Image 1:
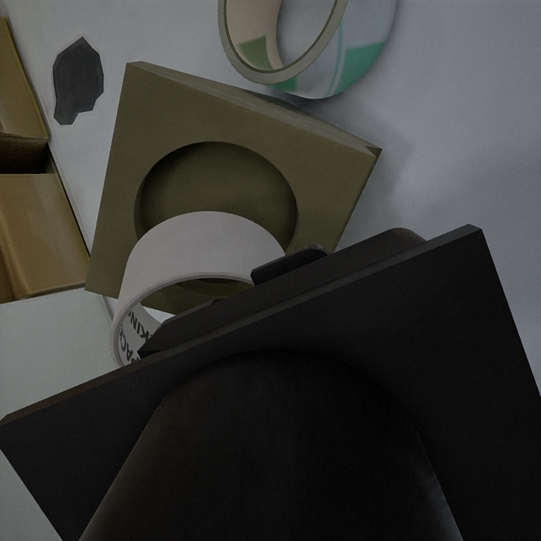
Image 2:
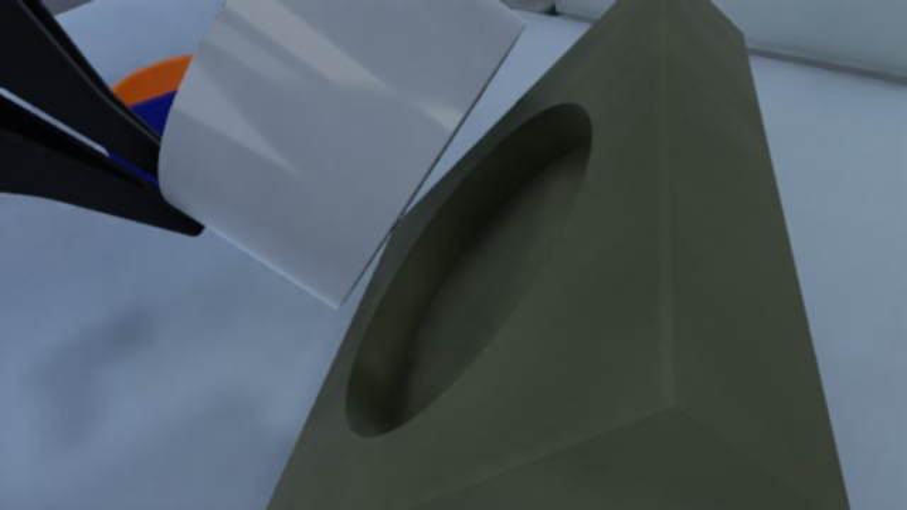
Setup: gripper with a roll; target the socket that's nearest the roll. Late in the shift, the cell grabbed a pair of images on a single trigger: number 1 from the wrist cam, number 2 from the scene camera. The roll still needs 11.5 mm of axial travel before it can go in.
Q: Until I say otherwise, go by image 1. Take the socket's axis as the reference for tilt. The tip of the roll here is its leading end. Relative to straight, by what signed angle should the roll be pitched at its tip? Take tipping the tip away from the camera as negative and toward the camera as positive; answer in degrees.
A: -7°
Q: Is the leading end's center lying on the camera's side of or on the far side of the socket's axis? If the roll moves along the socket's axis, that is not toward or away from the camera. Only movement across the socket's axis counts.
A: far side
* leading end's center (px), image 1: [209, 281]
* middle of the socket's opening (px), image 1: [217, 225]
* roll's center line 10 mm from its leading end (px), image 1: [209, 294]
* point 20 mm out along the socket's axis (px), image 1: [214, 241]
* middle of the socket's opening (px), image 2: [454, 259]
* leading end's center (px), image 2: [431, 170]
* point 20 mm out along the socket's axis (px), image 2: [379, 208]
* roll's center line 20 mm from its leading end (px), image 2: [364, 125]
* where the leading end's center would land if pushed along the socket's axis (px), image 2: [467, 196]
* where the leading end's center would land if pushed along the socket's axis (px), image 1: [211, 271]
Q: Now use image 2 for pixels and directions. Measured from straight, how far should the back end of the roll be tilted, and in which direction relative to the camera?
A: 10°, toward the camera
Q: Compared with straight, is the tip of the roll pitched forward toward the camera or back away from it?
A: The tip is pitched forward toward the camera.
